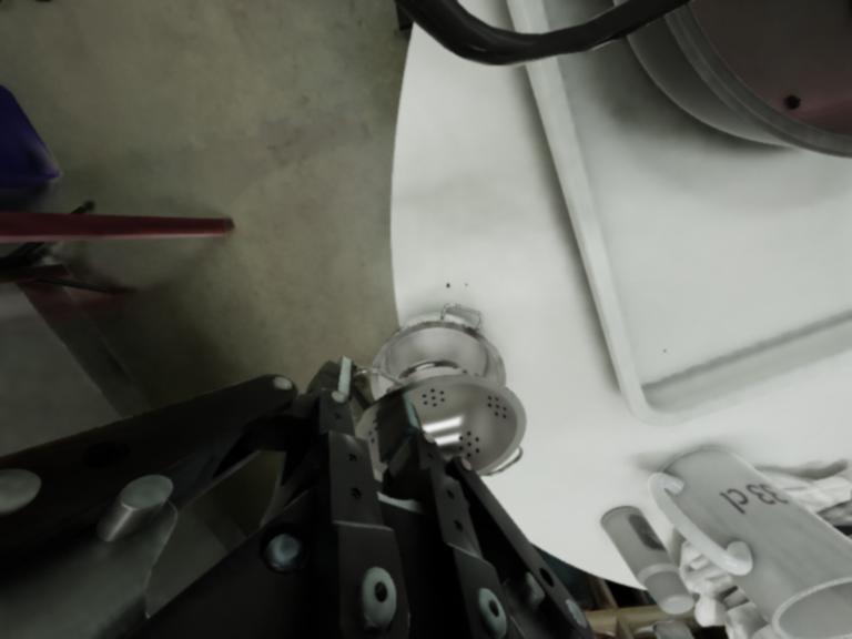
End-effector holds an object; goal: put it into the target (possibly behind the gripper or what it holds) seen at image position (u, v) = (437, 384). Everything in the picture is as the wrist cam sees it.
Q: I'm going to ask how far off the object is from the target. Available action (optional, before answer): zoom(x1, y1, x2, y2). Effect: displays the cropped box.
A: zoom(300, 260, 520, 480)
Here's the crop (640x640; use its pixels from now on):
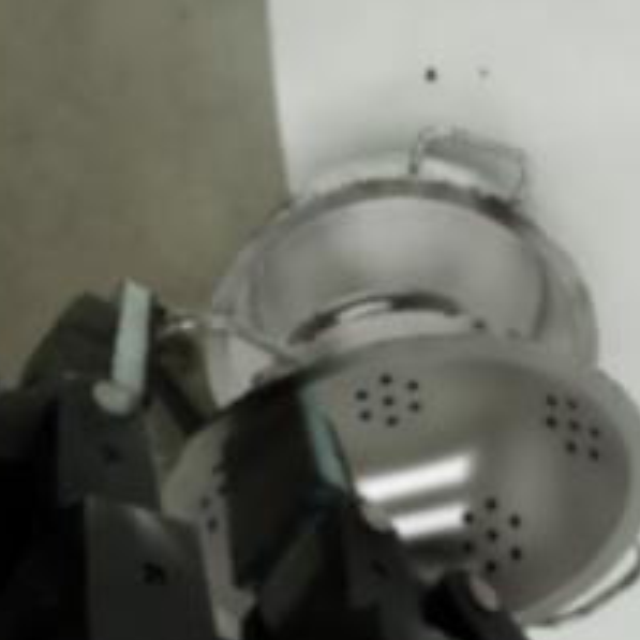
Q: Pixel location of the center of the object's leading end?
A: (384, 379)
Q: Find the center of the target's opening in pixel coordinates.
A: (400, 361)
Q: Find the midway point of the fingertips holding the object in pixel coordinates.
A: (188, 368)
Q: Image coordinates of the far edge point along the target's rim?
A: (402, 500)
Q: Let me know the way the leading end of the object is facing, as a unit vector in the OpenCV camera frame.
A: [-0.12, -0.49, 0.87]
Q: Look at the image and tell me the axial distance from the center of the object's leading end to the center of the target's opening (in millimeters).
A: 7.6
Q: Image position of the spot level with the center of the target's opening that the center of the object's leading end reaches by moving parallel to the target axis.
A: (384, 361)
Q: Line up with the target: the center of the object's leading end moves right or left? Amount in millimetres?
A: 4.0 mm right
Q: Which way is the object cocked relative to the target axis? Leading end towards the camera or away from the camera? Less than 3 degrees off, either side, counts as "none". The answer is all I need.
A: Towards
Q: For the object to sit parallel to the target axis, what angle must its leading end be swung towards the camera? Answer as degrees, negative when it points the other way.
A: -10
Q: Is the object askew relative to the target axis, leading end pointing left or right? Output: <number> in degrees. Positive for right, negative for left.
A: -8
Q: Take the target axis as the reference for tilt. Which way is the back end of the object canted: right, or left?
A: It's canted right.
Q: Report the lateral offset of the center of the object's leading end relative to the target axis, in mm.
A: 4.0
